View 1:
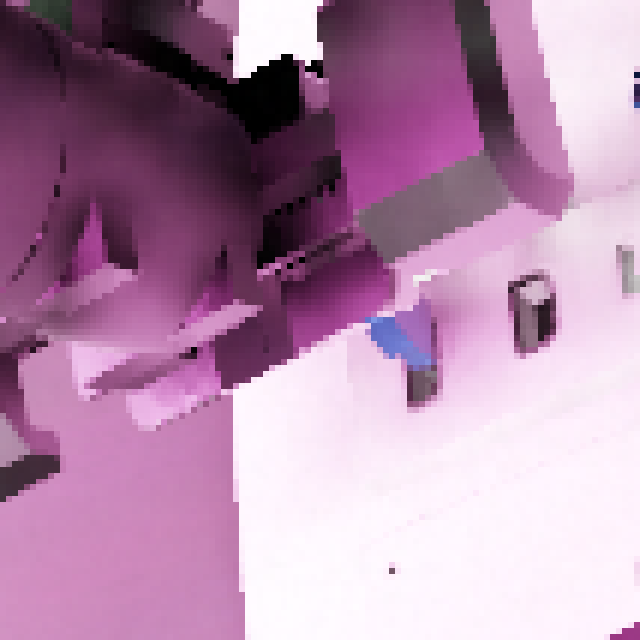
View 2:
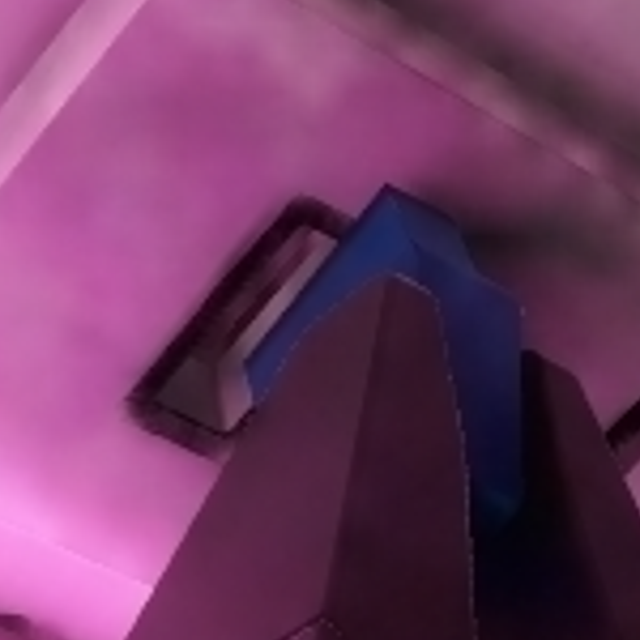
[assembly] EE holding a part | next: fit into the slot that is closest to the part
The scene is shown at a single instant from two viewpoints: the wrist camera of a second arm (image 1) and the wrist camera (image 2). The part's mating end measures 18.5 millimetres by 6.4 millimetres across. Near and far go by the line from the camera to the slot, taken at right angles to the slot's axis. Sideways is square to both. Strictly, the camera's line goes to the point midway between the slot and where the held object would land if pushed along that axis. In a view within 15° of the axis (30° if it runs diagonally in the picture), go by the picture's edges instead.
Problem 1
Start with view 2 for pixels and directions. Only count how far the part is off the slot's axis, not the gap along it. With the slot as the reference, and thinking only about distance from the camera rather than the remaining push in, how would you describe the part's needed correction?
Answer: Further from the camera
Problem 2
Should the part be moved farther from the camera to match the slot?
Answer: Yes
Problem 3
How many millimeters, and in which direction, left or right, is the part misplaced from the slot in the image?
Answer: 6.9 mm, right
